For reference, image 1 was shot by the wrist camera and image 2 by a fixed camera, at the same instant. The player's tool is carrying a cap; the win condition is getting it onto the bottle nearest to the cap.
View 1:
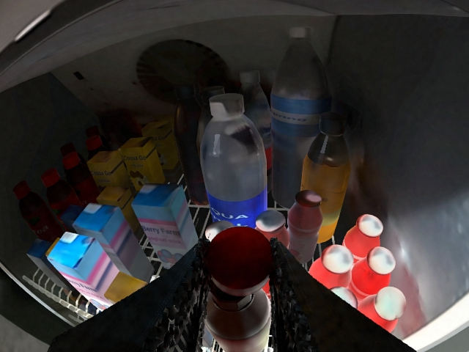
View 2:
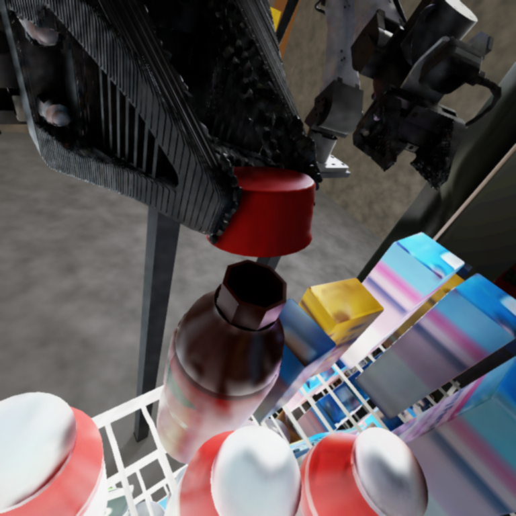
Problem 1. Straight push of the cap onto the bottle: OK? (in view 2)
Not yet. Tilt the cap's tail end 17° to the right and 8° toward the viewer, pivoting on its bottom. Move the cap 6 mm to the right and 5 mm away from the viewer. Then guide it straight on.
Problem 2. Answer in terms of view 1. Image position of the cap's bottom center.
(240, 265)
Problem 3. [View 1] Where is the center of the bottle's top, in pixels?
(230, 284)
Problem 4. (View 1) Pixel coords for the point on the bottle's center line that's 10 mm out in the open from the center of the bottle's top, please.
(228, 276)
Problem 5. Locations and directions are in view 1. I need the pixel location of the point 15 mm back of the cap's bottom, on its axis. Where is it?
(239, 256)
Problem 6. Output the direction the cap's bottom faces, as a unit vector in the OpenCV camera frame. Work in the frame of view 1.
[0.04, 0.61, 0.79]
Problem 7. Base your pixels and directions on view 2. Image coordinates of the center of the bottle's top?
(256, 283)
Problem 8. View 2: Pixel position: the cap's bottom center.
(258, 231)
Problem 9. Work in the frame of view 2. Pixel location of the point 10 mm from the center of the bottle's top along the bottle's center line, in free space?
(265, 263)
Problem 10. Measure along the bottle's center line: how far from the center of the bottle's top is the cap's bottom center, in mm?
24 mm
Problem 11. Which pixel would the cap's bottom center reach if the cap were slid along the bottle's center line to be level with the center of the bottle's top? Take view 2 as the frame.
(238, 286)
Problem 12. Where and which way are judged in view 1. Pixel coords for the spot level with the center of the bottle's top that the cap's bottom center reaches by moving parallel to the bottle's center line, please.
(243, 287)
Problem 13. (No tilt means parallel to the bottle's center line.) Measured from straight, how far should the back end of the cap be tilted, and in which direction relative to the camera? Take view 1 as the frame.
19°, away from the camera
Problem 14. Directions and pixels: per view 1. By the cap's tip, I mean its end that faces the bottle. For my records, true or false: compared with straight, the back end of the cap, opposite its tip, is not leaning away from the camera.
True
